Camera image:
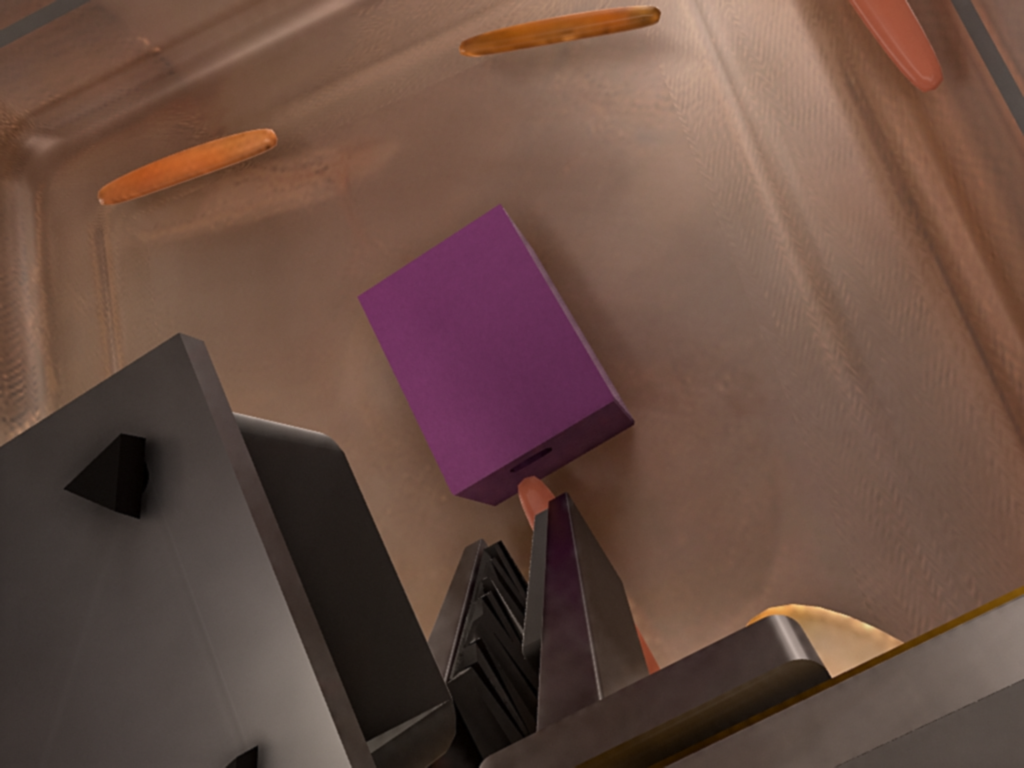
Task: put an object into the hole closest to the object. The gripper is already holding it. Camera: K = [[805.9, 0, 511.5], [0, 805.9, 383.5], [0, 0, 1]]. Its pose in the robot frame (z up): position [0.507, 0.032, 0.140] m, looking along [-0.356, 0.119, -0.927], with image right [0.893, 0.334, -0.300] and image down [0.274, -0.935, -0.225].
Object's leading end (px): (524, 478)
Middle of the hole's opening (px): (531, 460)
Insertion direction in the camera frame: [-0.44, -0.83, 0.35]
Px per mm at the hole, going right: 5.5
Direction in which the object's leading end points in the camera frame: [-0.50, -0.84, 0.19]
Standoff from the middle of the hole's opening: 0.002 m
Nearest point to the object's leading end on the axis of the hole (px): (535, 467)
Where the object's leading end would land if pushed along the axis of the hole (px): (520, 470)
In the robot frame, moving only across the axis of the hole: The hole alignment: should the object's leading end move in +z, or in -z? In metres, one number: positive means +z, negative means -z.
0.003
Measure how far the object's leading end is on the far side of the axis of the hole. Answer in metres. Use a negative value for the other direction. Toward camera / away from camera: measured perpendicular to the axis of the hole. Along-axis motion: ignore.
0.003
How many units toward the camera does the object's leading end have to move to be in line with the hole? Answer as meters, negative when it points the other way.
0.003
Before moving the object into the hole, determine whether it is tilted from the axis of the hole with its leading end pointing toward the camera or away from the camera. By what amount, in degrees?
Toward, 9 degrees
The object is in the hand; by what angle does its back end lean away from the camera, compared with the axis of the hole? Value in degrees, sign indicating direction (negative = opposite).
9
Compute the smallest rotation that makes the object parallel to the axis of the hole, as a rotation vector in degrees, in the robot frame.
[-6, -7, -1]
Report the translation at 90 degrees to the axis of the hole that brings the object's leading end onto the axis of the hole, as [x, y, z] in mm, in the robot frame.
[2.1, 2.3, 2.6]
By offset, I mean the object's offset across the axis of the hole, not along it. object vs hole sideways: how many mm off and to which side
3 mm, left
